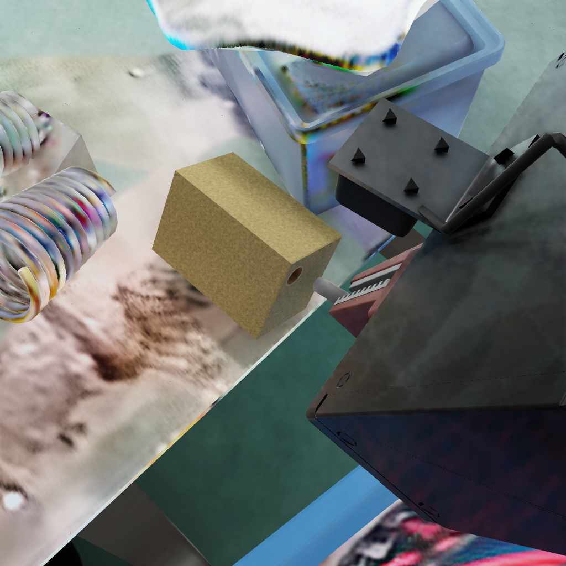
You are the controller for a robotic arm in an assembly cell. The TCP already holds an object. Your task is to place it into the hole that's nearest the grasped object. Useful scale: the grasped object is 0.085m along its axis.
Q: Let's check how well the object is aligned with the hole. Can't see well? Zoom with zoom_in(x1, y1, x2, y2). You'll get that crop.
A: zoom_in(250, 210, 350, 310)
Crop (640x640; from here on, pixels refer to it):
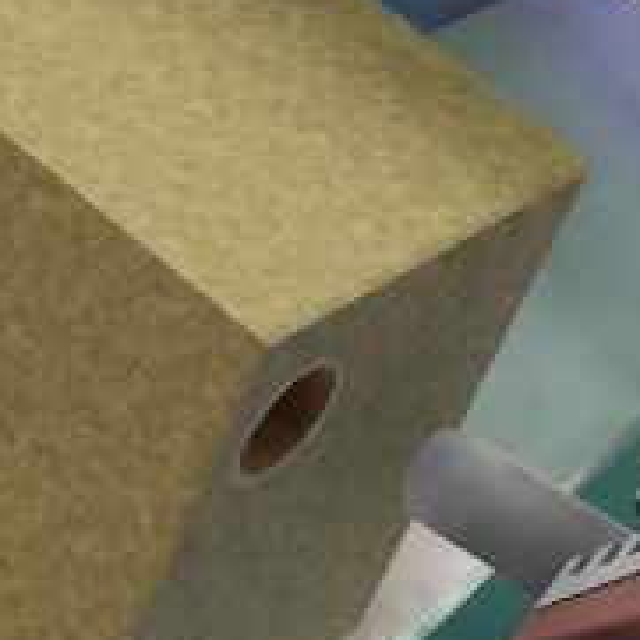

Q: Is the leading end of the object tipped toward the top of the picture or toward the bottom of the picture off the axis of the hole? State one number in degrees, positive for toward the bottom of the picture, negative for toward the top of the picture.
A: 8

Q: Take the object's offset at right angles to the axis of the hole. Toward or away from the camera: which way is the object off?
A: Away from the camera

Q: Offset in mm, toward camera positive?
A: -6.7 mm

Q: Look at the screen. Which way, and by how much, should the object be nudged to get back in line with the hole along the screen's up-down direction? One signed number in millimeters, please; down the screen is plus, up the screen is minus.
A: +3.1 mm

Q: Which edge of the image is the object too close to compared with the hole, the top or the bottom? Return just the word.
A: top
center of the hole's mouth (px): x=288, y=421
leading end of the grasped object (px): x=416, y=459
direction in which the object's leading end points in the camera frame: [-0.83, -0.51, 0.22]
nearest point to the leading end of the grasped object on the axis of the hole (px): x=359, y=479
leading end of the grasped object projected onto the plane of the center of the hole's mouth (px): x=345, y=403
